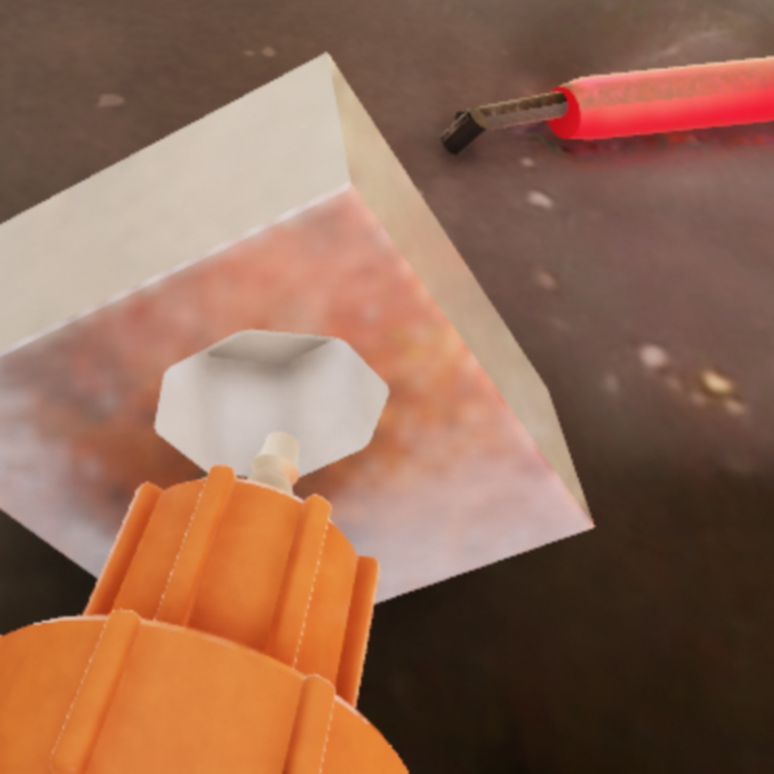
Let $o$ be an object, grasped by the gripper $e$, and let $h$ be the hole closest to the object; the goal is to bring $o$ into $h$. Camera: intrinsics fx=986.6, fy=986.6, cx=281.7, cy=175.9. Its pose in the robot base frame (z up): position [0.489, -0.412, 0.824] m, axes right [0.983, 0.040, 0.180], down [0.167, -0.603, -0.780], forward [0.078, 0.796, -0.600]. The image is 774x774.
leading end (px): (283, 443)
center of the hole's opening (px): (271, 409)
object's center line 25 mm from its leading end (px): (245, 568)
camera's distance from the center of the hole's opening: 18.3 cm
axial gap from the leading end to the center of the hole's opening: 7.5 mm
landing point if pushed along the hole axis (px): (280, 409)
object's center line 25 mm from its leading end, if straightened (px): (292, 577)
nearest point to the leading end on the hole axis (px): (273, 444)
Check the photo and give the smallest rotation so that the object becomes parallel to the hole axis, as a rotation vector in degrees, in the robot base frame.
[0, 0, 17]
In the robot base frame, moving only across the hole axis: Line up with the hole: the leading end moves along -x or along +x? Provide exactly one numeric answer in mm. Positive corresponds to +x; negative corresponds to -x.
-1.7
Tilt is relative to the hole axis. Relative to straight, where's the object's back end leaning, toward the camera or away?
It's leaning toward the camera.
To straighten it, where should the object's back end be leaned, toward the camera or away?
It should be leaned away from the camera.
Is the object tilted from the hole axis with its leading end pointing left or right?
right
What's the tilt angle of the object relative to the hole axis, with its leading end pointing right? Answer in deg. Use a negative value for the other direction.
17
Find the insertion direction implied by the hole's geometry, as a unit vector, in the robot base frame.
[-0.10, 1.00, 0.00]
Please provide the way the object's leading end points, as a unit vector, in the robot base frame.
[0.20, 0.98, 0.01]
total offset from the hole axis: 1.7 mm
